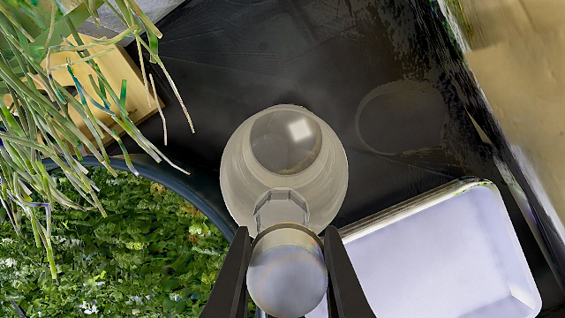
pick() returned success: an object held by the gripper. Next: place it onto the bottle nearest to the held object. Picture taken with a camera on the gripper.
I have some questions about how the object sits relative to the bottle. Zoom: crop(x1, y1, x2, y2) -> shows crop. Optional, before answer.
crop(170, 128, 360, 318)
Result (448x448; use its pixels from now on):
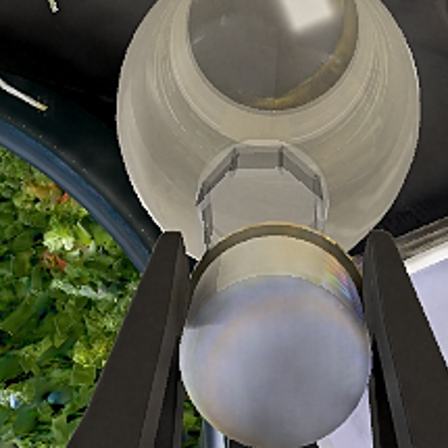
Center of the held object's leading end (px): (276, 310)
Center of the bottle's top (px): (260, 230)
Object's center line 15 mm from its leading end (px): (275, 354)
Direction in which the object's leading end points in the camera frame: [0.02, -0.13, 0.99]
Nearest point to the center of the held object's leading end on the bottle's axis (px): (259, 251)
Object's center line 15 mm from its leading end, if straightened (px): (275, 359)
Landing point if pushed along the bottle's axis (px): (276, 286)
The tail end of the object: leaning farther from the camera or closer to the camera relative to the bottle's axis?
Closer
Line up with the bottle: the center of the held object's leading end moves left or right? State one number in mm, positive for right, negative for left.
-3.3
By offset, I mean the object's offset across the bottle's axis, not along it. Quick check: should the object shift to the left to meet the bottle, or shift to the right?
It should shift to the left.
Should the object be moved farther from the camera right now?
No
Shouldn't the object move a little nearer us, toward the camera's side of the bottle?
Yes
